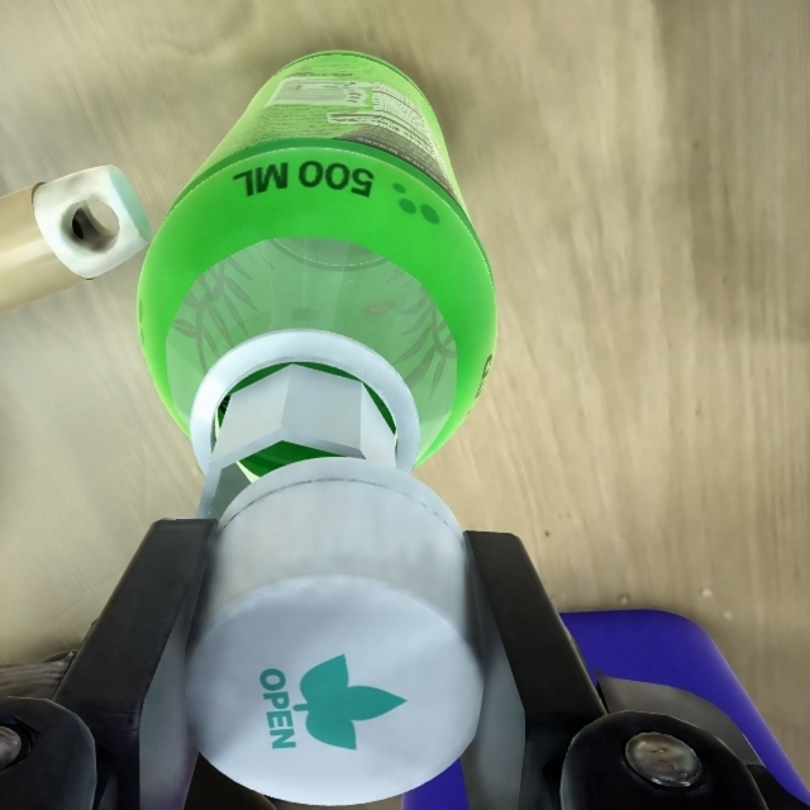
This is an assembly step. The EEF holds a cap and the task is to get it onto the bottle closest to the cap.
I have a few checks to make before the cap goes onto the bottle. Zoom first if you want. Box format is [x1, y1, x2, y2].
[90, 360, 520, 790]
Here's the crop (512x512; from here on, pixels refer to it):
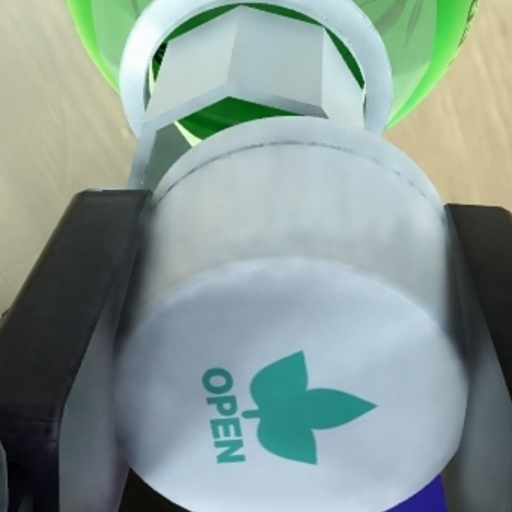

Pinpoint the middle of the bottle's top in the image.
[244, 187]

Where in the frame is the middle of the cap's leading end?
[297, 245]

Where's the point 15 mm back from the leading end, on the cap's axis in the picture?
[291, 358]

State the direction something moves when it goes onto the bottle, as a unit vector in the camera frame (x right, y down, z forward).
[-0.03, -0.48, 0.88]

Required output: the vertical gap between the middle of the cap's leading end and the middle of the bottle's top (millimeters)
6.3

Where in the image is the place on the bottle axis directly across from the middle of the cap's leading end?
[238, 226]

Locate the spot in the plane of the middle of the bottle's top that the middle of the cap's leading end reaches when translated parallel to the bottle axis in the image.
[300, 205]

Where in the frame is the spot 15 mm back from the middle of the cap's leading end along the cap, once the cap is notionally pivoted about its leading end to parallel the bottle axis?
[291, 361]

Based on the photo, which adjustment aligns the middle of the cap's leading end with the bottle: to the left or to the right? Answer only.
left

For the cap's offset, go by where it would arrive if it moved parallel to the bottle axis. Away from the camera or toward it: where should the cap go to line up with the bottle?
Toward it

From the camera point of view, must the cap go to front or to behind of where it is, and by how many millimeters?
To front, 1.7 mm

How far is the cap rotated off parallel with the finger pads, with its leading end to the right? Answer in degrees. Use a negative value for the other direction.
+1

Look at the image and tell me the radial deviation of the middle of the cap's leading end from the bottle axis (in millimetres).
6.1
